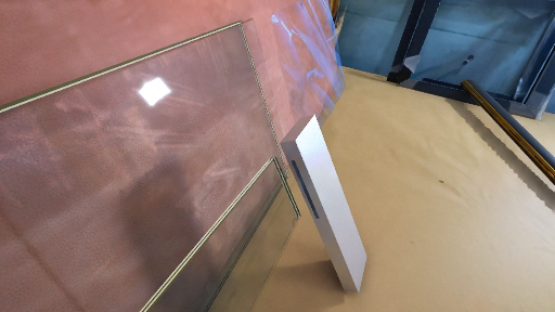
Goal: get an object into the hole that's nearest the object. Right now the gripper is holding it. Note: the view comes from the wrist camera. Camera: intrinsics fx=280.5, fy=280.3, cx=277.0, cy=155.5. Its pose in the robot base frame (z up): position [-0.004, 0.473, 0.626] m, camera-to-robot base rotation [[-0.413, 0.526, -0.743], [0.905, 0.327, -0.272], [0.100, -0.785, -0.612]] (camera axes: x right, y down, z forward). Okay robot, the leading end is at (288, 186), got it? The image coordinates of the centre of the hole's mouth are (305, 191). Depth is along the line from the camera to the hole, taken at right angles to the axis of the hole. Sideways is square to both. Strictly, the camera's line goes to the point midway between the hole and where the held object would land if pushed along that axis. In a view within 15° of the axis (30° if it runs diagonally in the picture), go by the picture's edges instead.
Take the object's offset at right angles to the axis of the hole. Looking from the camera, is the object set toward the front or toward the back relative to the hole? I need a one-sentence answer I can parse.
It is set toward the front.
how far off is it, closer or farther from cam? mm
closer, 2.9 mm
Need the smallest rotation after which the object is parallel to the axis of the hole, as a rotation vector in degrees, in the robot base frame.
[0, 1, 0]
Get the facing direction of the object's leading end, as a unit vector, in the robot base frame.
[-1.00, 0.00, -0.02]
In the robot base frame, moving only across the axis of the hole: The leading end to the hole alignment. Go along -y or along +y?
+y
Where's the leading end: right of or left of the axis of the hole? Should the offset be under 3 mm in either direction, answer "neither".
left
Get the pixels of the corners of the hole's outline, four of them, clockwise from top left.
(290, 160), (294, 160), (319, 218), (316, 218)
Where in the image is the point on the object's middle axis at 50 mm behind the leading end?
(253, 240)
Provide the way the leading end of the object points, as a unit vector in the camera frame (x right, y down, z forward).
[0.41, -0.51, 0.75]
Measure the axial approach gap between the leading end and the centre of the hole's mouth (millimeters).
8.2 mm
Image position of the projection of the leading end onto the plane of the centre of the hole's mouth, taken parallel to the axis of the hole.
(292, 179)
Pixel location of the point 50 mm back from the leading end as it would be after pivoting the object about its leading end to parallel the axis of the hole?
(253, 240)
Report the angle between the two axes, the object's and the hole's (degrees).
1°
